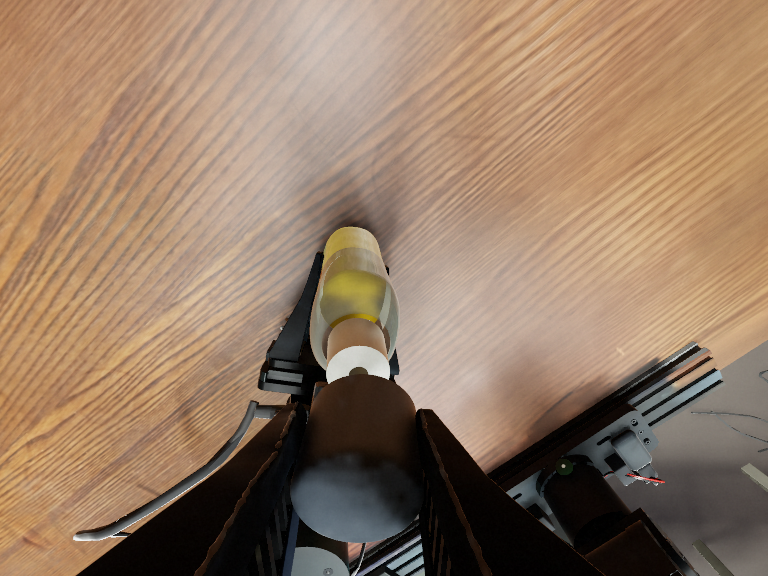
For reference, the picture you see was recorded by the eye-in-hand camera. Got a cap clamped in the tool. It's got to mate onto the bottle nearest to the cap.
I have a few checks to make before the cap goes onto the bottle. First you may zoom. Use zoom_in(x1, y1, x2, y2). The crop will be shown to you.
zoom_in(220, 256, 540, 576)
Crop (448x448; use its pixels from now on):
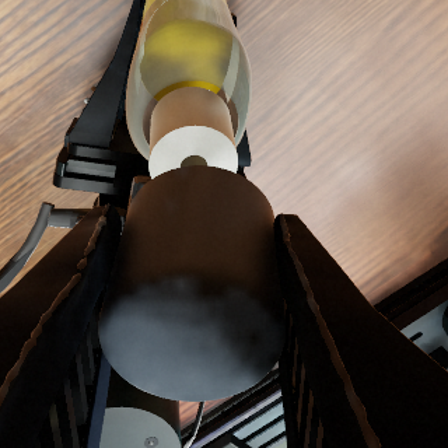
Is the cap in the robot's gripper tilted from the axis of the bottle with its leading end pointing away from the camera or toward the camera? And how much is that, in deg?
0°
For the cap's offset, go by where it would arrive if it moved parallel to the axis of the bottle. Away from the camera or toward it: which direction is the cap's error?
Toward the camera.
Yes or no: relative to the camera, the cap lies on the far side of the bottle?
No
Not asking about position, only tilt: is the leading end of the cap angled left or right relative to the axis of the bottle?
Right
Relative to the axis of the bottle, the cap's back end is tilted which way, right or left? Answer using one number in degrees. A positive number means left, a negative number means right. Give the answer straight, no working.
6
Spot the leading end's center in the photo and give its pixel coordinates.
[201, 228]
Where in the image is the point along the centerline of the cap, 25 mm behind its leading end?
[192, 336]
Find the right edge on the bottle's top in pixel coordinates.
[238, 162]
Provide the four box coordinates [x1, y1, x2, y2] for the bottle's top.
[149, 128, 238, 202]
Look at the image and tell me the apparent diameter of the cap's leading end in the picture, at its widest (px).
149 px
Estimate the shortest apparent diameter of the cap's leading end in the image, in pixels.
118 px
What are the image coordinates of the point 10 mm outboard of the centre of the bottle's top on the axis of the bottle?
[195, 188]
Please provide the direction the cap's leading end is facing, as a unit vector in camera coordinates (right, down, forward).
[0.00, -0.36, 0.93]
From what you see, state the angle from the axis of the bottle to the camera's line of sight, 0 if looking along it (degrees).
35°
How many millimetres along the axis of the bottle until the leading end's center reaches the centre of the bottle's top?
35.1 mm
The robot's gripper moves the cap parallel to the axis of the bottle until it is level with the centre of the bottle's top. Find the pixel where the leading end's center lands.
[194, 139]
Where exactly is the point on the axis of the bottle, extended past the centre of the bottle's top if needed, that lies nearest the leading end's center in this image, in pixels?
[200, 260]
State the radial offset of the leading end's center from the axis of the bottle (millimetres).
9.1 mm
